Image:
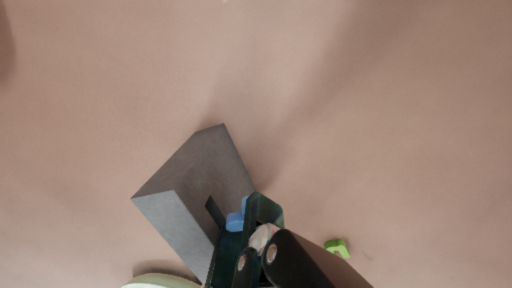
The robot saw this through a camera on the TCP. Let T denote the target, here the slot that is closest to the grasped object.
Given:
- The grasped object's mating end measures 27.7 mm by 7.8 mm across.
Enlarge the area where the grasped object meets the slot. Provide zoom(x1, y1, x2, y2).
zoom(160, 160, 270, 270)
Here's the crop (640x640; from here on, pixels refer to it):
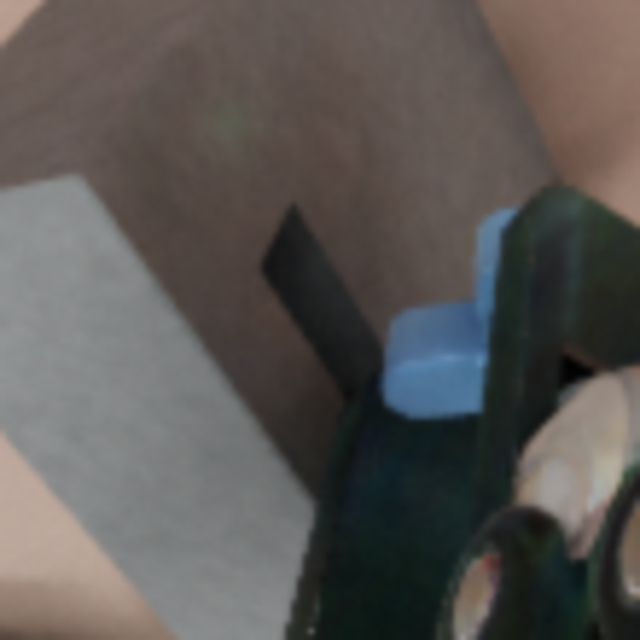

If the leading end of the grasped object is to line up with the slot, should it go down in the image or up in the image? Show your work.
Leading end at (386, 366), slot at (337, 328)
Gap along the axis ≈ 9.0 mm
Pushed straight in, it lands at (313, 375)
Its miss has a component of 43.7 px down in the image
Scale that way ≈ 9.67 px/mm
Offset = 43.7 / 9.67 = 4.5 mm
Answer: Up

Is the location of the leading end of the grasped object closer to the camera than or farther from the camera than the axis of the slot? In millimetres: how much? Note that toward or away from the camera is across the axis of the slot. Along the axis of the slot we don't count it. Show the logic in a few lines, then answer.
Leading end at (386, 366), slot at (337, 328)
Gap along the axis ≈ 9.0 mm
Pushed straight in, it lands at (313, 375)
Its miss has a component of 26.1 px closer to the camera
Scale that way ≈ 5.09 px/mm
Offset = 26.1 / 5.09 = 5.1 mm
Answer: Closer, 5.1 mm

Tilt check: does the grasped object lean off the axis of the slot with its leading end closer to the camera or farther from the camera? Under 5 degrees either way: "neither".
Closer
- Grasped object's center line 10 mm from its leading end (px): (480, 352)
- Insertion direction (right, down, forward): [-0.92, 0.24, 0.32]
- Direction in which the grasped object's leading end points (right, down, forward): [-0.98, 0.17, 0.06]
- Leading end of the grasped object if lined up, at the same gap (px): (407, 318)
